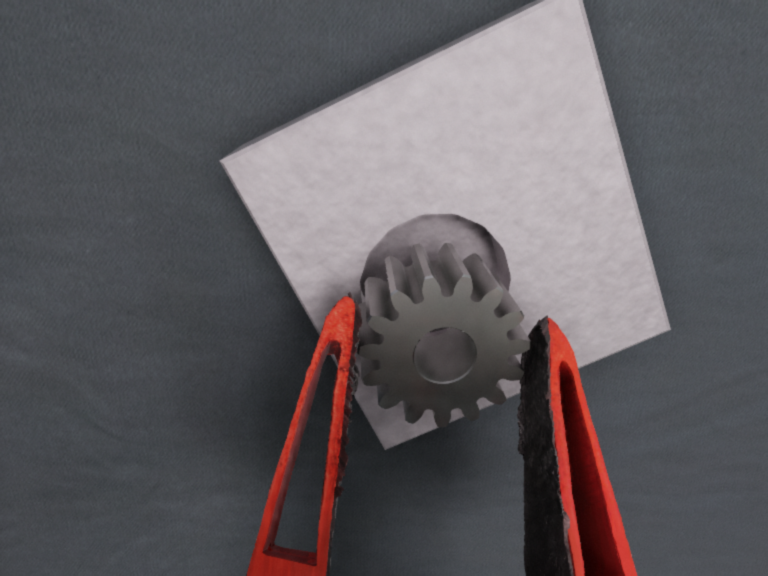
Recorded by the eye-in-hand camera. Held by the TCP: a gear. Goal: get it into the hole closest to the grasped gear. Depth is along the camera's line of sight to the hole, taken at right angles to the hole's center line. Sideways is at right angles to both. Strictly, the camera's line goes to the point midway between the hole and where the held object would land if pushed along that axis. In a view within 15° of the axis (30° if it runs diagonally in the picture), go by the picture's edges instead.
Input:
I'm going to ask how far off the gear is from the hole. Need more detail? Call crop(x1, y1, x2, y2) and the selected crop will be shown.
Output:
crop(250, 130, 590, 470)
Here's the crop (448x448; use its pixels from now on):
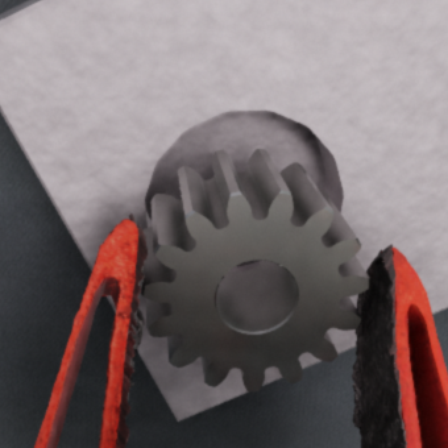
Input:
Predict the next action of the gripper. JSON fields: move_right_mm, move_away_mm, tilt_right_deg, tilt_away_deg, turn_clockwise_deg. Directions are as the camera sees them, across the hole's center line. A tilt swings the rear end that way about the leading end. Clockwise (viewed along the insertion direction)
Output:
{"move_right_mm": 4.1, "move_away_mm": -3.0, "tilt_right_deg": 1, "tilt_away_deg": 0, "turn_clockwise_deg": 0}
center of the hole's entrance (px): (244, 207)
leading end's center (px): (238, 240)
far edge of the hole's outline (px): (277, 288)
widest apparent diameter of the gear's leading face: 195 px
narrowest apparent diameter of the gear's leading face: 174 px
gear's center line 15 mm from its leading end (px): (248, 271)
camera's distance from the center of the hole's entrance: 15.9 cm
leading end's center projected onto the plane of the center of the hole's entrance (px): (232, 225)
